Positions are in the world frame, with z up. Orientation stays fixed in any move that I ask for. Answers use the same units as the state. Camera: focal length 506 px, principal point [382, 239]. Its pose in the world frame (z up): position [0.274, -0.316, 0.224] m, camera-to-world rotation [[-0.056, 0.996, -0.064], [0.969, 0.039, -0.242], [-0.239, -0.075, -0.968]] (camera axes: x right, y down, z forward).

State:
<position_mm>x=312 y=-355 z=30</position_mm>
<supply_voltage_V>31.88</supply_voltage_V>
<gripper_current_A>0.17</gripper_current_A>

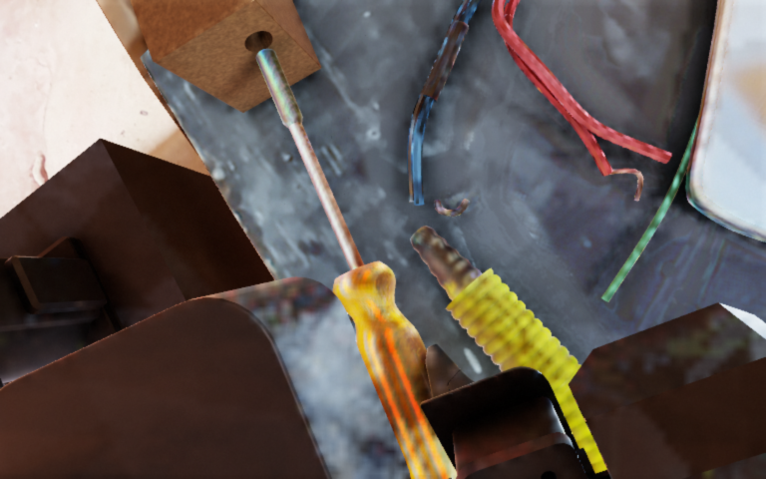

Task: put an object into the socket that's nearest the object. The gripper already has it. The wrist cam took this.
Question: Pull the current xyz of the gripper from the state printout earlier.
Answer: x=312 y=-355 z=30
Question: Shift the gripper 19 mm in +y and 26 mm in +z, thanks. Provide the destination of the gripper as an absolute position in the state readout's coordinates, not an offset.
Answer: x=312 y=-336 z=56
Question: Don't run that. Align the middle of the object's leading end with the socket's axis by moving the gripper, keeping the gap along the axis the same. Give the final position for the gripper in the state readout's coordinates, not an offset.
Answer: x=311 y=-354 z=37
